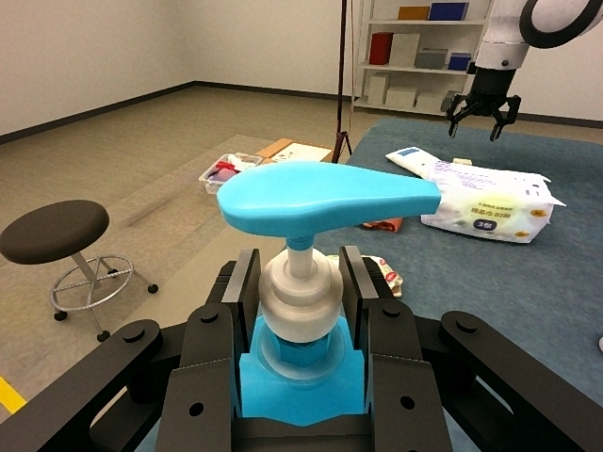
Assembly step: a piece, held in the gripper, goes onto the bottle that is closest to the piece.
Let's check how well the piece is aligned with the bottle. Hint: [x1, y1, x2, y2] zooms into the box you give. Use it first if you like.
[150, 130, 430, 410]
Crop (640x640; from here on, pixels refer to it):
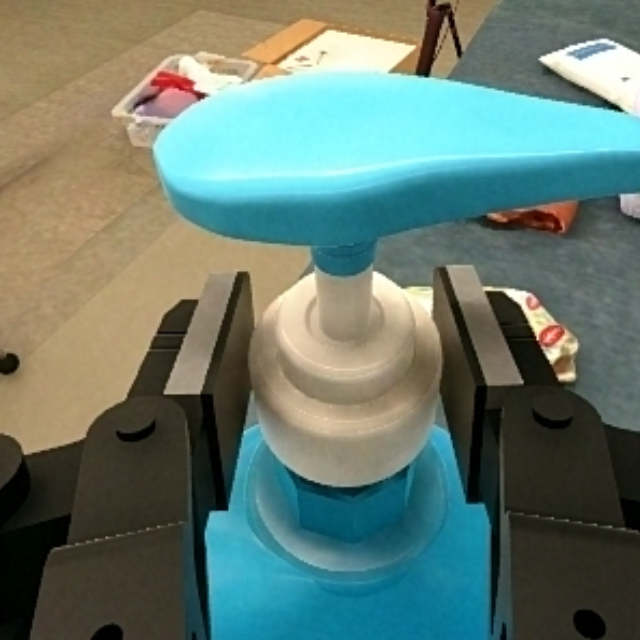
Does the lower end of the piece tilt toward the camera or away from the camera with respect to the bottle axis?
Away
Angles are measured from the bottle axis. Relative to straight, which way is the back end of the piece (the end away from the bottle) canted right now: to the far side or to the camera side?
Camera side
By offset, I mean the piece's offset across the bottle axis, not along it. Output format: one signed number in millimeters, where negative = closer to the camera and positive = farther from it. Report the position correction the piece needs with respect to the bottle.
-2.3
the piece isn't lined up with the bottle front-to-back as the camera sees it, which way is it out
back, away from the camera
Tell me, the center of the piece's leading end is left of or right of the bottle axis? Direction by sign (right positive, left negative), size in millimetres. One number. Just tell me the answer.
0.3
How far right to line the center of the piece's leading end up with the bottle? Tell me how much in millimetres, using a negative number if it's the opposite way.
-0.3
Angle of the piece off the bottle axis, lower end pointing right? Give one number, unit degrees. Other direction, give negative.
0.0
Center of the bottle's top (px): (346, 434)
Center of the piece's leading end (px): (346, 398)
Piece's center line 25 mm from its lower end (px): (344, 323)
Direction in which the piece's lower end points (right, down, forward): [0.01, 0.71, 0.71]
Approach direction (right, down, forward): [0.01, 0.79, 0.62]
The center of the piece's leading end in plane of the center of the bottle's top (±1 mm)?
No
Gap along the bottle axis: 9.0 mm
